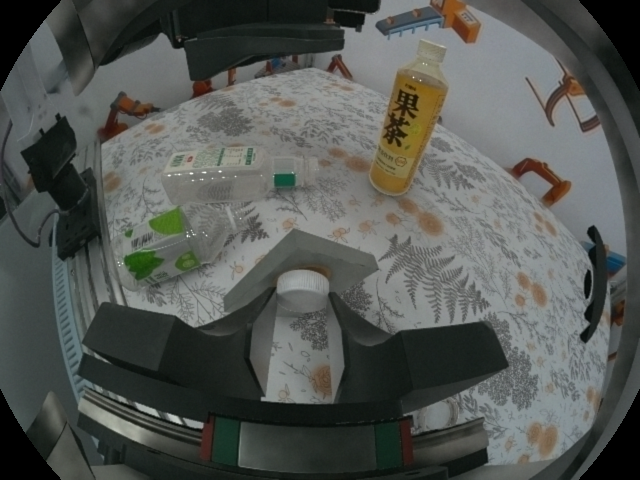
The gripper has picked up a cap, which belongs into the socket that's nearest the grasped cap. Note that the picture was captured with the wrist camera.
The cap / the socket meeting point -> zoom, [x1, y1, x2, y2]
[240, 240, 340, 340]
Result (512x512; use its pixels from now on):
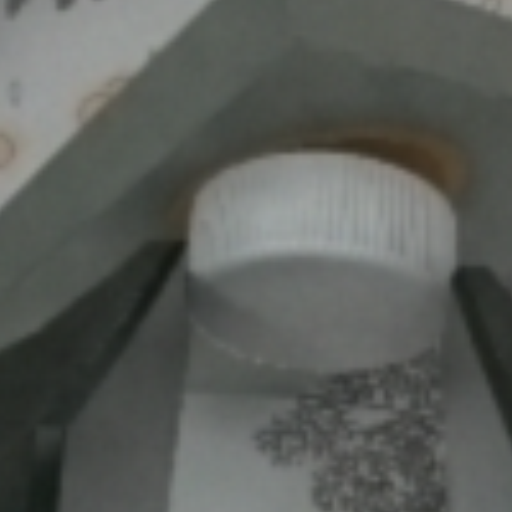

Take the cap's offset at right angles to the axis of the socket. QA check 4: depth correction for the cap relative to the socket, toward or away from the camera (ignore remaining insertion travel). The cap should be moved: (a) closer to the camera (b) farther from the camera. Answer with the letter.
b

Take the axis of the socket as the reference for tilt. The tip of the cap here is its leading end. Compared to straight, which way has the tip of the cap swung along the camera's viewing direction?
Away from the camera

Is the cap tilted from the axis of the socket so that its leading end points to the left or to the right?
right

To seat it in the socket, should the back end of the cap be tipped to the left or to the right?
right
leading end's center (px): (323, 225)
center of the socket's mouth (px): (319, 203)
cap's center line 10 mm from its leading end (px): (319, 296)
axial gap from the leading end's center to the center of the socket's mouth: 5 mm
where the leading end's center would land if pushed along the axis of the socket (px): (316, 193)
